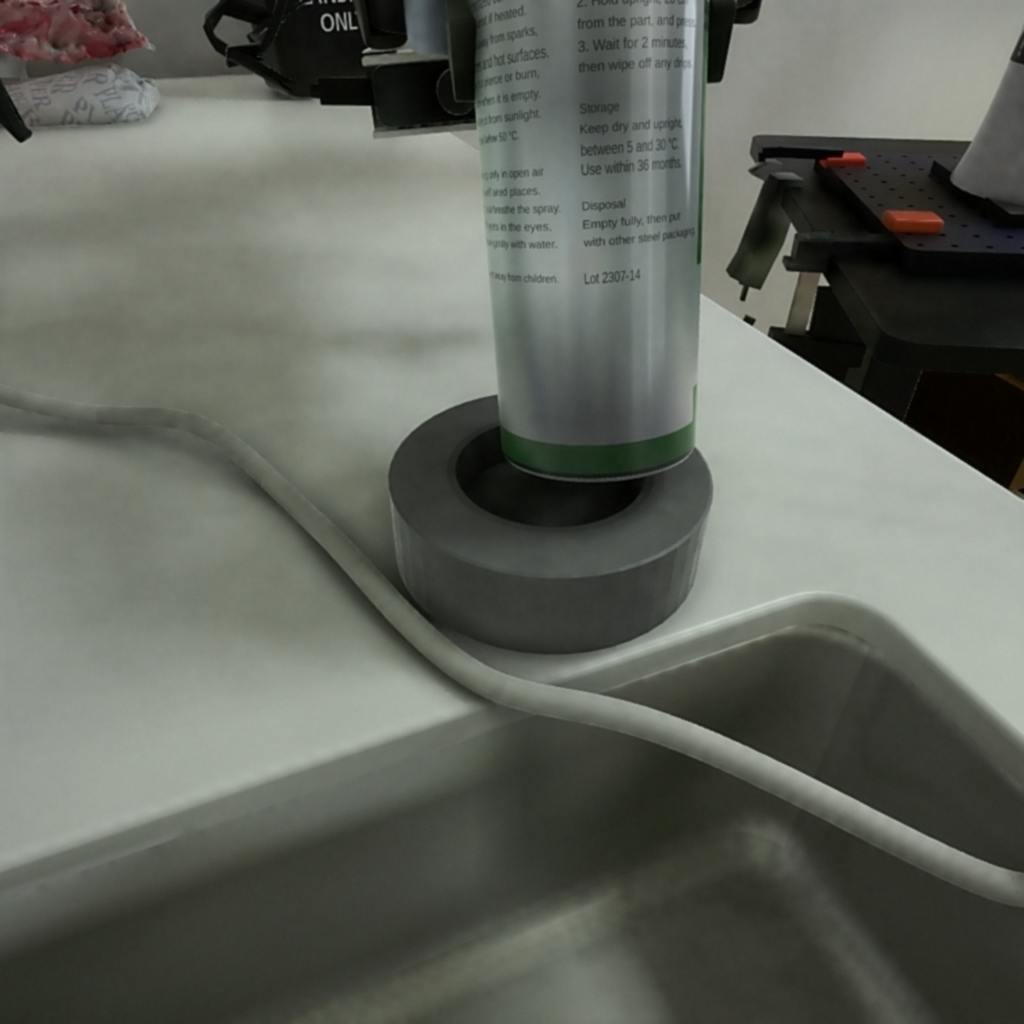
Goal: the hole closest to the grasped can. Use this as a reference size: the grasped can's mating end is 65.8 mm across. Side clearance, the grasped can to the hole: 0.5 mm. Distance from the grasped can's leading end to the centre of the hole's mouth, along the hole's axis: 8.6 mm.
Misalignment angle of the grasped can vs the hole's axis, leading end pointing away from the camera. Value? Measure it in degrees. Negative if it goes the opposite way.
-13

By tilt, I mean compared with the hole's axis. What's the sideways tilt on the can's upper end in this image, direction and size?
Left, 6°

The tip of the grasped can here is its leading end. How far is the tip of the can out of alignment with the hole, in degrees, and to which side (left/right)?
6 degrees, right

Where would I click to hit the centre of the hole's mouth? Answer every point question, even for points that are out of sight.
[550, 467]

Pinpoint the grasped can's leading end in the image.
[597, 449]

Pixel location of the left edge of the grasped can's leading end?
[505, 452]

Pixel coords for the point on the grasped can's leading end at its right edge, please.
[692, 446]

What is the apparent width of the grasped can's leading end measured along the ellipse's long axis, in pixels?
188 px

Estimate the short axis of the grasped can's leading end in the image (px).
64 px

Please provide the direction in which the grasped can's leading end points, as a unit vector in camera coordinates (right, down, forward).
[0.07, 0.91, 0.41]

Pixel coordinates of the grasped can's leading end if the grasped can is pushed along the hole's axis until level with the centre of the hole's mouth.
[595, 470]
